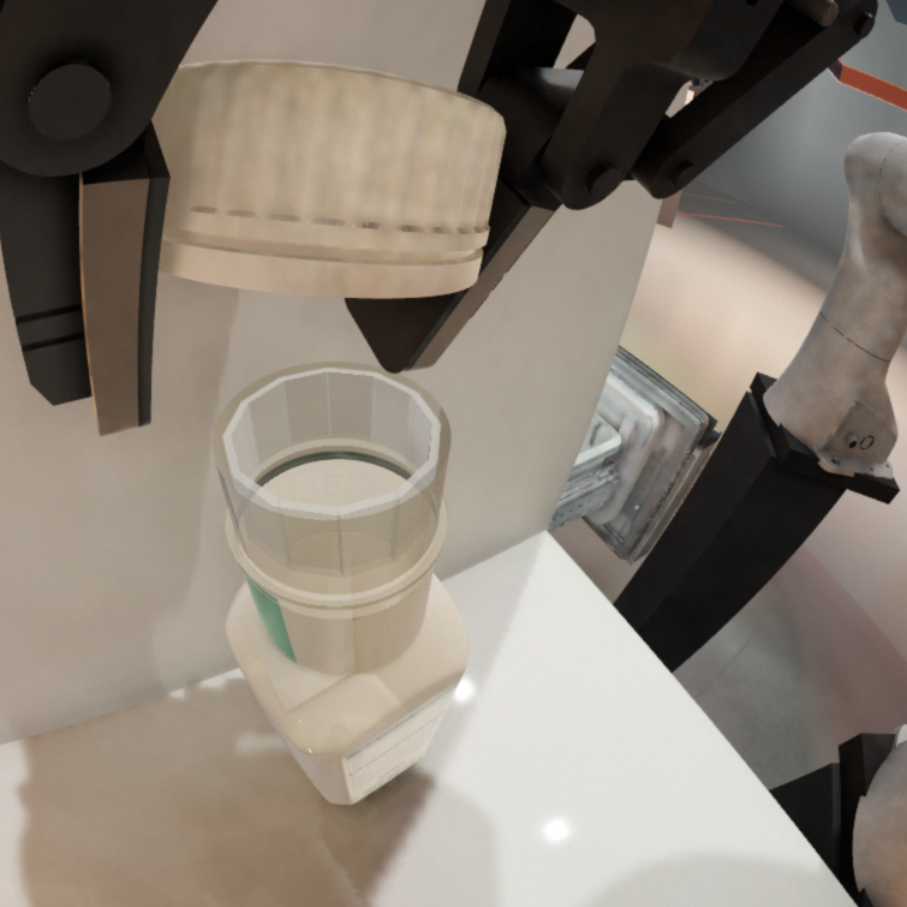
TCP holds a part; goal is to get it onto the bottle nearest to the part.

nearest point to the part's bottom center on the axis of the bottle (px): (326, 235)
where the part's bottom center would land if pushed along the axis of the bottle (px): (316, 443)

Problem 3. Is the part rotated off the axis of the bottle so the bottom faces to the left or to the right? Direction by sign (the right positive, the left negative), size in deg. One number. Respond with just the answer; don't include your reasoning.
-7

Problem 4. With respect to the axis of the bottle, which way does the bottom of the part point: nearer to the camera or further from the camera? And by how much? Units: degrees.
nearer, 7 degrees
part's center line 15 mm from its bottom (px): (323, 121)

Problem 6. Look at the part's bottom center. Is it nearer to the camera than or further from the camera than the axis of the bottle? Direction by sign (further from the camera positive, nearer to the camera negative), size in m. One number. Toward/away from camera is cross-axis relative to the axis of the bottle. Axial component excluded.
-0.0032

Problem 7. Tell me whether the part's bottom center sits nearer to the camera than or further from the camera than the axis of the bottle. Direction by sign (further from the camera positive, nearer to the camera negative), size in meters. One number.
-0.0032
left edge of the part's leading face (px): (140, 238)
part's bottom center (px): (306, 244)
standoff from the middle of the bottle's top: 0.0320 m
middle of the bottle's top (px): (331, 428)
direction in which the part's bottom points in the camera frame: [-0.17, 0.81, 0.57]
